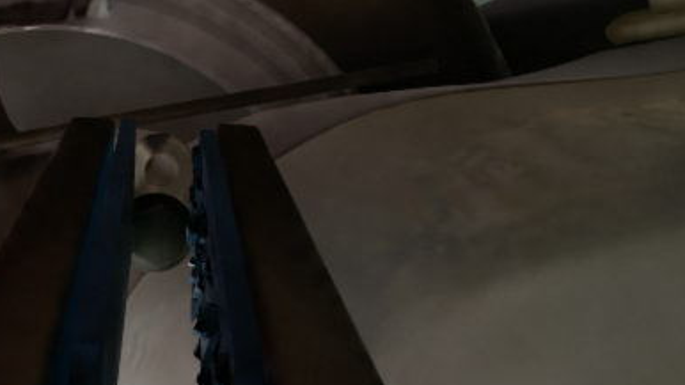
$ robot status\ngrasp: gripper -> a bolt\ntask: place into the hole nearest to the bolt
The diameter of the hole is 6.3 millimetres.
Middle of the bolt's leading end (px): [135, 204]
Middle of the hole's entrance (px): [161, 169]
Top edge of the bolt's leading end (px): [135, 189]
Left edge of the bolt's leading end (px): [120, 204]
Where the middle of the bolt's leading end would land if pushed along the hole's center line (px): [130, 200]
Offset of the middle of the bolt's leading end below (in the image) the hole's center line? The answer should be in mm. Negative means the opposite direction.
6.4
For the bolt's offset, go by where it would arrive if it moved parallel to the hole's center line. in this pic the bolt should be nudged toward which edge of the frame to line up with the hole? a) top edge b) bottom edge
a
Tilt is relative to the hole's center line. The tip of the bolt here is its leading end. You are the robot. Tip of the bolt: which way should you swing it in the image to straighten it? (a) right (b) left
b
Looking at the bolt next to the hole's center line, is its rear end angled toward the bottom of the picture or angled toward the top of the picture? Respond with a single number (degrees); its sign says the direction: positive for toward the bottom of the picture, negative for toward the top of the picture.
-1.0
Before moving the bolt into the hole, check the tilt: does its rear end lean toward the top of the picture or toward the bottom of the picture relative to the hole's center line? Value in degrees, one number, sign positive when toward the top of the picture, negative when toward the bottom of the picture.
1.0
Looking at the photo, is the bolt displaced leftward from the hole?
Yes
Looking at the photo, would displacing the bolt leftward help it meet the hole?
No
